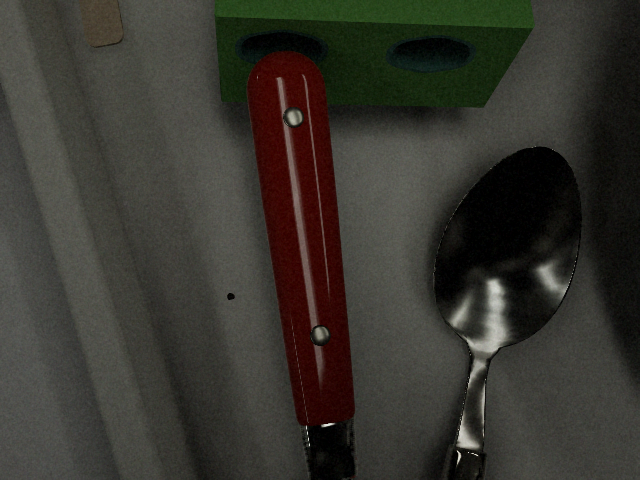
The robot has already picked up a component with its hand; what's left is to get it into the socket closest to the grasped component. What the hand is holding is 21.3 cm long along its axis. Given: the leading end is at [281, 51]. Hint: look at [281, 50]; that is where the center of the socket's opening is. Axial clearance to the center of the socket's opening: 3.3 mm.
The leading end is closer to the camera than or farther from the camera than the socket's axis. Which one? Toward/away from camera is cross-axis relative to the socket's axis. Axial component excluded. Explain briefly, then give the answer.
Leading end at [281, 51], socket at [281, 50]
Gap along the axis ≈ 3.3 mm
Pushed straight in, it lands at [281, 39]
Its miss has a component of 10.3 px closer to the camera
Scale that way ≈ 2.62 px/mm
Offset = 10.3 / 2.62 = 3.9 mm
Answer: closer
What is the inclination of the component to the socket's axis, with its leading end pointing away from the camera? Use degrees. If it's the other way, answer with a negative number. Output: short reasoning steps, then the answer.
If it were straight, the component would be seen about 53° from end-on
It's seen about 74° from end-on
Its rear end leans 74 - 53 = 21° farther from the camera, so its leading end points closer to the camera
Answer: -21
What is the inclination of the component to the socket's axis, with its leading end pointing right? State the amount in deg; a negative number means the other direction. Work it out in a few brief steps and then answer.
Leading end at [281, 51]
50 mm back along its center line: [306, 261]
If it were straight, that would be at [285, 251]
The difference has a component of 22.5 px right
At about 4.48 px/mm, that's 22.5 / 4.48 = 5.0 mm
Its rear end leans asin(5.0 / 50) = 6° that way, so its leading end points left
Answer: -6
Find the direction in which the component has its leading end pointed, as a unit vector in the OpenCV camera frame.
[-0.12, -0.99, 0.00]
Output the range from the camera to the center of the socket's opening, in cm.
16.3 cm
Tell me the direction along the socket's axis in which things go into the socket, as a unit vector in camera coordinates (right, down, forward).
[-0.04, -0.94, 0.34]
